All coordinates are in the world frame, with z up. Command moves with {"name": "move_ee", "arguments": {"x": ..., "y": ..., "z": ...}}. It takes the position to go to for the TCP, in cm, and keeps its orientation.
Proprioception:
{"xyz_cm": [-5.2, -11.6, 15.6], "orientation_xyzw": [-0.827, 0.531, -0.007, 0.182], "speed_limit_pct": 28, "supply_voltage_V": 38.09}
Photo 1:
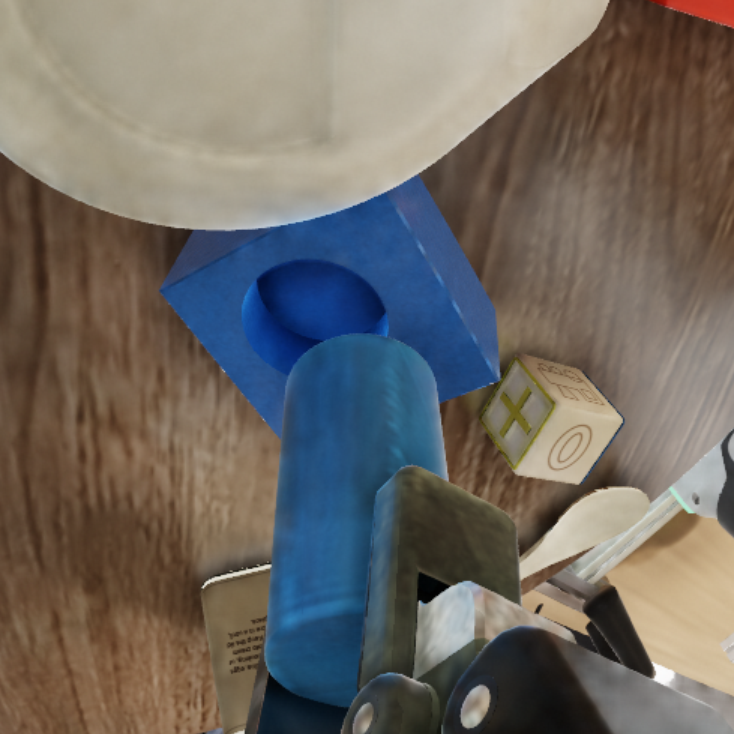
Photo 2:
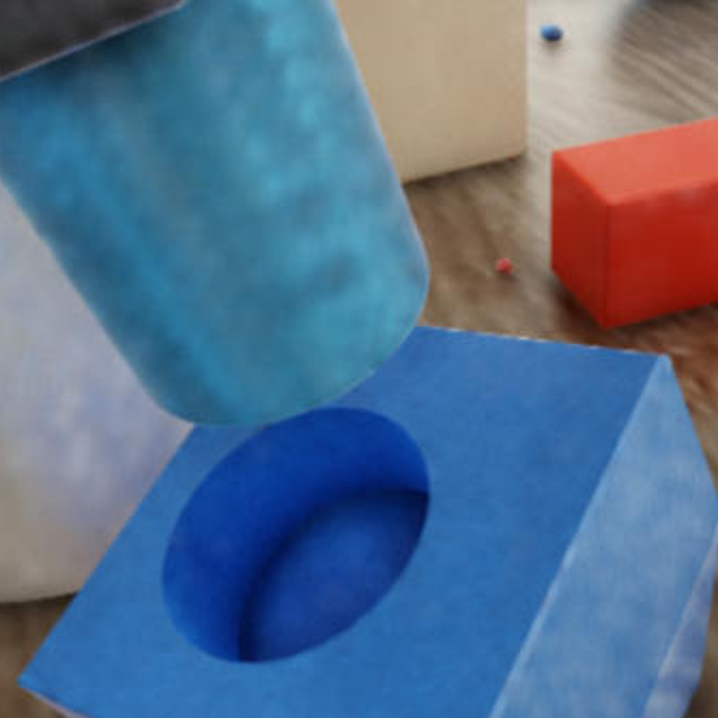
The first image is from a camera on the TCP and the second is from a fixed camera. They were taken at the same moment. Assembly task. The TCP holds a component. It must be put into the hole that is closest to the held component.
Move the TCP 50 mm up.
{"name": "move_ee", "arguments": {"x": -5.2, "y": -11.6, "z": 20.6}}
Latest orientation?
[-0.827, 0.531, -0.007, 0.182]
